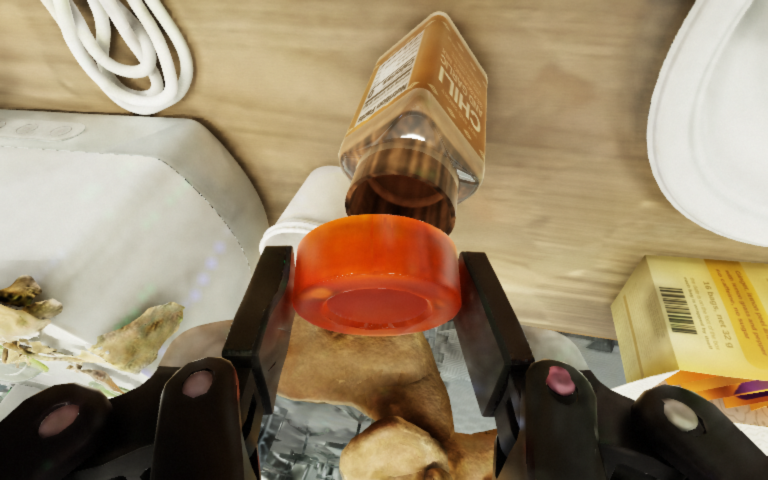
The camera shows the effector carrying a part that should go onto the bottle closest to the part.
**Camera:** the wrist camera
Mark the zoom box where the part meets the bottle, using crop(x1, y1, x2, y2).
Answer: crop(260, 80, 540, 360)
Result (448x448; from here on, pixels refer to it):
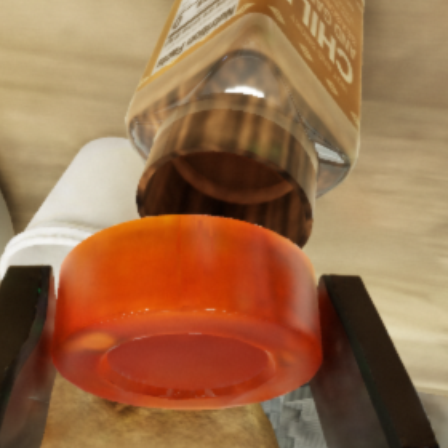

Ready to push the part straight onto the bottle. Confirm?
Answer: No. Tilt the part's rear end 12° to the left and 7° nearer to the camera, pivoting on its leading end. Move the part 3 mm to the right and 6 mm further from the camera. Then guide it straight on.

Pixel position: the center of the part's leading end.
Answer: (188, 287)

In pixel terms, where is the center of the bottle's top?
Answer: (222, 215)

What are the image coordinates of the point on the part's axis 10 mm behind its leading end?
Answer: (187, 340)

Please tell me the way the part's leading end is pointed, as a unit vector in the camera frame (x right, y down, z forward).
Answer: [0.00, -0.85, 0.53]

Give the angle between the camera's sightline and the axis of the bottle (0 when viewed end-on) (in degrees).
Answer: 47

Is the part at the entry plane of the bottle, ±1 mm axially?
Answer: No

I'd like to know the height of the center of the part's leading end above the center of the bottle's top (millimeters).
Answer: 24

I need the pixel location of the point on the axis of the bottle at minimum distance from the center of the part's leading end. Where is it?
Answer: (201, 309)

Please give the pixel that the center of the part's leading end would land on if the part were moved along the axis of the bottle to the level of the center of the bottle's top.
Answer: (212, 193)
